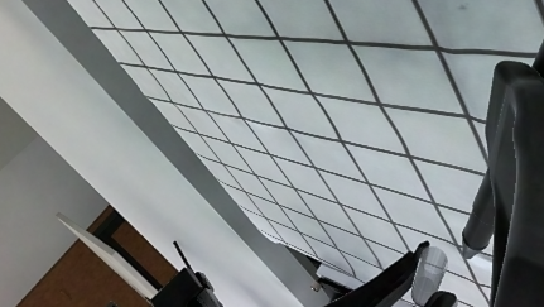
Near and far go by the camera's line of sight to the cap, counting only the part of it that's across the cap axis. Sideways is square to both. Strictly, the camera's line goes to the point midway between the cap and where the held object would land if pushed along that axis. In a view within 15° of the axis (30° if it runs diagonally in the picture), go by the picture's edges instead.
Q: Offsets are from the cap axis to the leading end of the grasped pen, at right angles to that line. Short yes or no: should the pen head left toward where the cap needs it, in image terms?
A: Yes
